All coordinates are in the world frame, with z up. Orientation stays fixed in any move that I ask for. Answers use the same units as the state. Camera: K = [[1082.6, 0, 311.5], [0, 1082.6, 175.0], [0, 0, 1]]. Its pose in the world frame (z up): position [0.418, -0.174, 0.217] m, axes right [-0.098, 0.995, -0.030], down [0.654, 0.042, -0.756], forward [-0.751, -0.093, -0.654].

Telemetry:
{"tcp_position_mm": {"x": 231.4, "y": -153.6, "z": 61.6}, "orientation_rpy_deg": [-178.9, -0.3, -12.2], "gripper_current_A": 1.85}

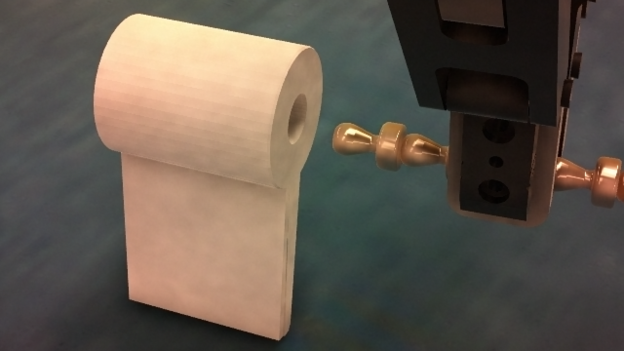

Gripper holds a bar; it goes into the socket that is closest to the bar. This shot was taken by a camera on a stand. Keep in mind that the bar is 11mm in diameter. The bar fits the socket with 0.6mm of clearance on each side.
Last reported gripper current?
1.85 A

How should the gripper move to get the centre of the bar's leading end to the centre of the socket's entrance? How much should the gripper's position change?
{"x": -4.0, "y": -9.1, "z": 1.9}
